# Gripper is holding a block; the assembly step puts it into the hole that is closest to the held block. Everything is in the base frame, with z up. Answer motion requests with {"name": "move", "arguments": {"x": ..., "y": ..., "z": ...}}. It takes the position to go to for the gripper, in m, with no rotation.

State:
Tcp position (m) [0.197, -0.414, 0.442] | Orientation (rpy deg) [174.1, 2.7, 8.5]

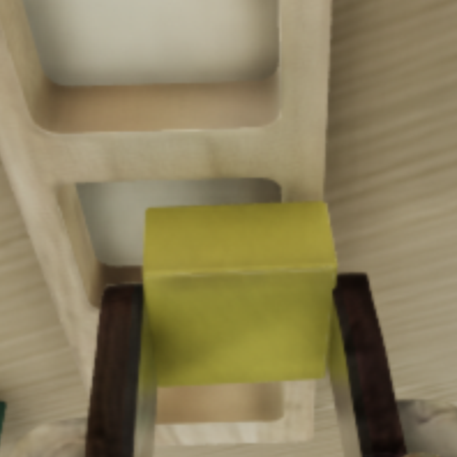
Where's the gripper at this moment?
[0.197, -0.414, 0.442]
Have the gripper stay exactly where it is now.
{"name": "move", "arguments": {"x": 0.197, "y": -0.414, "z": 0.442}}
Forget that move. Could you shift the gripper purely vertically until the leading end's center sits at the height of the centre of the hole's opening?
{"name": "move", "arguments": {"x": 0.197, "y": -0.414, "z": 0.439}}
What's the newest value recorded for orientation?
[174.1, 2.7, 8.5]
